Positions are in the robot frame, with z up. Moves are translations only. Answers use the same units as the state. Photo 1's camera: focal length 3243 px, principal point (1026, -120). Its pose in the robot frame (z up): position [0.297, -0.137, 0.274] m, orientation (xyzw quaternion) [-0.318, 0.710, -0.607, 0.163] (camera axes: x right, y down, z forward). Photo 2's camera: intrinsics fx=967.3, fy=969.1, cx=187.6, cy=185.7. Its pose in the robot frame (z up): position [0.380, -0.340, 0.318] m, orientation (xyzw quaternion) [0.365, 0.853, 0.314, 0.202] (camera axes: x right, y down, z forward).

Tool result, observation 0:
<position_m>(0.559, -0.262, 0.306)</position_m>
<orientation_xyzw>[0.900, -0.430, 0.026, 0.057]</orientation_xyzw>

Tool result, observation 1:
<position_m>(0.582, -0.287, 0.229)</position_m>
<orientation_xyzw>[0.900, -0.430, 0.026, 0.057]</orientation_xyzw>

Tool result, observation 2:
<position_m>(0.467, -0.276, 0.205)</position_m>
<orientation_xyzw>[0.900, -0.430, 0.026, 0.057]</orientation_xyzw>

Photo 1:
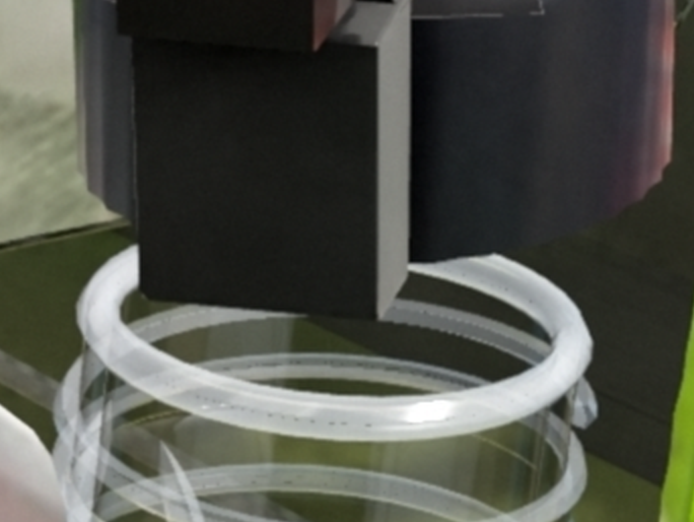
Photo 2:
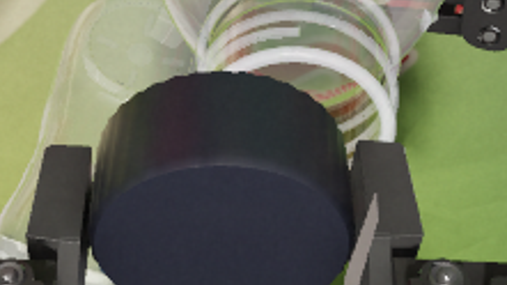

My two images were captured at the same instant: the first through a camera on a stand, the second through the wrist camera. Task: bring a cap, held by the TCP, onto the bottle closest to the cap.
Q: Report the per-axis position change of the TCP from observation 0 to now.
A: (-0.092, -0.014, -0.101)
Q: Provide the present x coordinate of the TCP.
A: 0.467
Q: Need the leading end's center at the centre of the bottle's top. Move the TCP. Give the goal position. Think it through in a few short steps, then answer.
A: Now at (0.467, -0.276, 0.205)
Move by (-0.008, 0.008, -0.008)
x: 0.467 - 0.008 = 0.459
y: -0.276 + 0.008 = -0.268
z: 0.205 - 0.008 = 0.197
So: (0.459, -0.268, 0.197)
